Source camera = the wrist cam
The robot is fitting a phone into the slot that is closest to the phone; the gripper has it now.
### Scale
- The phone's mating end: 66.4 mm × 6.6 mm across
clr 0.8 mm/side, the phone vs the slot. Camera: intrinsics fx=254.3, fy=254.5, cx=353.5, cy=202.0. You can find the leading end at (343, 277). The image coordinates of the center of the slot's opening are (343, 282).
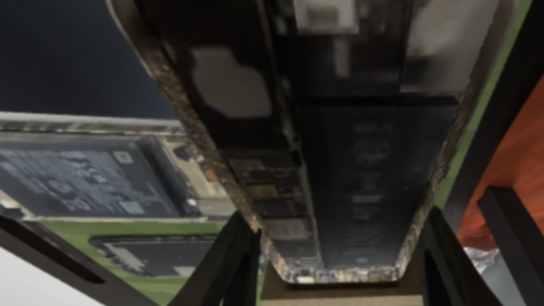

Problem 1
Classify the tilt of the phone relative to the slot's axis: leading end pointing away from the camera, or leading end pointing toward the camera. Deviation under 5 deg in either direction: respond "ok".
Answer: Away
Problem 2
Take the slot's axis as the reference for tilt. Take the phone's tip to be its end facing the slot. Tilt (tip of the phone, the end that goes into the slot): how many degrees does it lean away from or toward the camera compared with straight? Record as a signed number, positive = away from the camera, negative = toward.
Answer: 7°
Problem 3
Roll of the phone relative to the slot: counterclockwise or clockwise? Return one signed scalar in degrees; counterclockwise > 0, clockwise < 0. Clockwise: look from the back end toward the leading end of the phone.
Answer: 0
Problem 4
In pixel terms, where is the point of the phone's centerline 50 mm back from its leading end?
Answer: (339, 236)
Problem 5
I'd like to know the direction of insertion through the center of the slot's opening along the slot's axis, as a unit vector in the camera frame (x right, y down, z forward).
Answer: [0.00, 0.68, 0.73]
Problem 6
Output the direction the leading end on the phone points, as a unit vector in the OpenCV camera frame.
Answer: [0.00, 0.59, 0.81]
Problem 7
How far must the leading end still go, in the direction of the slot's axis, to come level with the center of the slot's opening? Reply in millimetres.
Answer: 2.4 mm
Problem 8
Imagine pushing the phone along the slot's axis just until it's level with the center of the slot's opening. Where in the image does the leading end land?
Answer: (343, 279)
